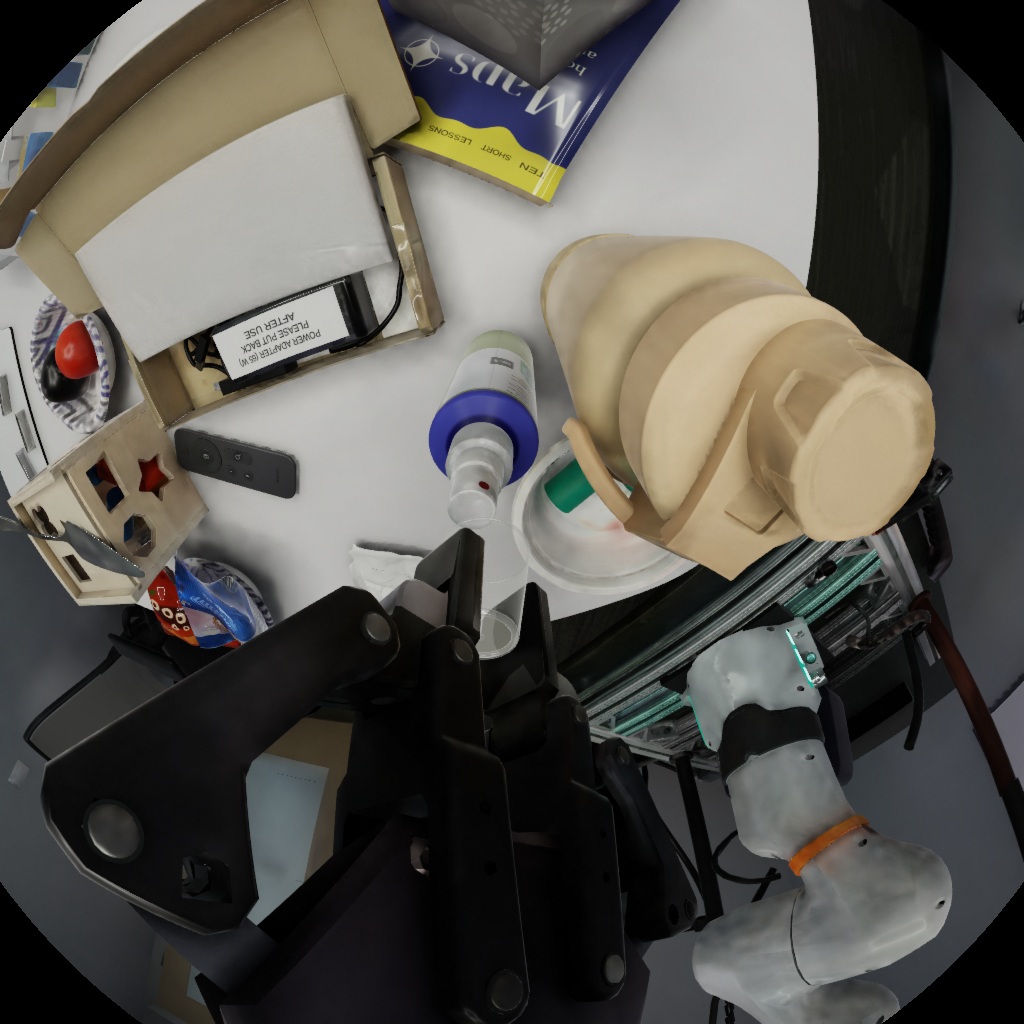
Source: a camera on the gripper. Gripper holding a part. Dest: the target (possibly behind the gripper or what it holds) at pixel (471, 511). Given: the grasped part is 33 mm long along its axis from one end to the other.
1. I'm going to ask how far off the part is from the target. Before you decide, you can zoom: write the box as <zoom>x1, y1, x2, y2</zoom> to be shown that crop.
<zoom>420, 430, 600, 610</zoom>
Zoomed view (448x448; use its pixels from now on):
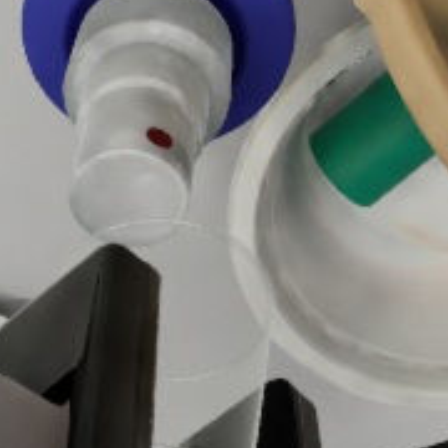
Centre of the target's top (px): [128, 201]
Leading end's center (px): [164, 302]
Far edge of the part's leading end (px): [153, 378]
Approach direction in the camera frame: [0.02, -0.58, 0.82]
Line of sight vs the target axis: 35.8°
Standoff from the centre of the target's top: 23.8 mm
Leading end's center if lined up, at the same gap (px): [110, 311]
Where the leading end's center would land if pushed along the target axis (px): [175, 193]
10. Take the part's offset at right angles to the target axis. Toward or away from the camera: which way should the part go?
Away from the camera
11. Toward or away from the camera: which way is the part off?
Toward the camera
